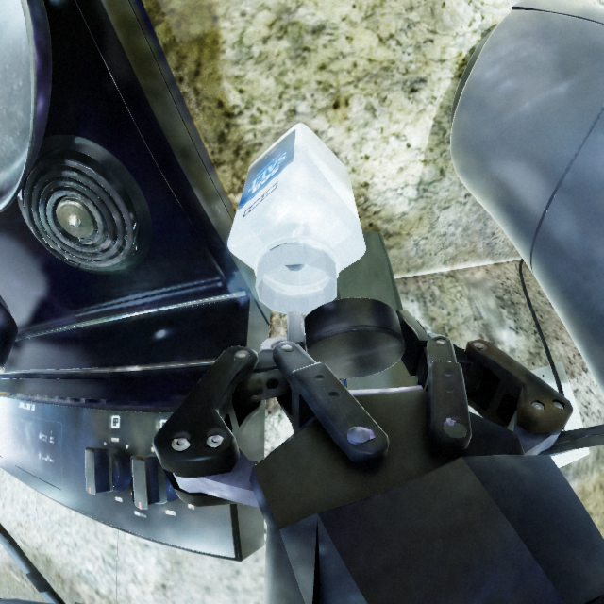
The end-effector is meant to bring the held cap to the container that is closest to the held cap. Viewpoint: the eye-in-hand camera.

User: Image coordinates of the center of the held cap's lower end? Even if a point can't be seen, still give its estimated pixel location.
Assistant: [350, 328]
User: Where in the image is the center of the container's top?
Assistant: [296, 291]
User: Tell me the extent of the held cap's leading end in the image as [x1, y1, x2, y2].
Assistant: [300, 297, 398, 351]
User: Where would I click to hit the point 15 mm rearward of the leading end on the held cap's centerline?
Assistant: [353, 351]
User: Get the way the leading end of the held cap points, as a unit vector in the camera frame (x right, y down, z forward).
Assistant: [-0.01, -0.79, 0.61]
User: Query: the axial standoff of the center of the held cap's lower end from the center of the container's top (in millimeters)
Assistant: 25.5 mm
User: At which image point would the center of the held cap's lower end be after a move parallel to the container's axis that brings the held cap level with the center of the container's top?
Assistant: [345, 292]
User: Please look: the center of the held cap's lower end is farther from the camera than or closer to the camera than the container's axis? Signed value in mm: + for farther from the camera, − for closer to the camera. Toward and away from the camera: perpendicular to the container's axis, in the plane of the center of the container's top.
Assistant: 3.8
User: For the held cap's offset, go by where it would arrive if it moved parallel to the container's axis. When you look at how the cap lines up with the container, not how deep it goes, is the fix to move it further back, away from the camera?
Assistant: No
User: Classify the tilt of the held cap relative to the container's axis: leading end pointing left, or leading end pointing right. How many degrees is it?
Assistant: 0°
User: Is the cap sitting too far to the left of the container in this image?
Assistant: No
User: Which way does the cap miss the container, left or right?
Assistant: right
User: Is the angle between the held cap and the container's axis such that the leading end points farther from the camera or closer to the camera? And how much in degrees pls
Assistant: 0°
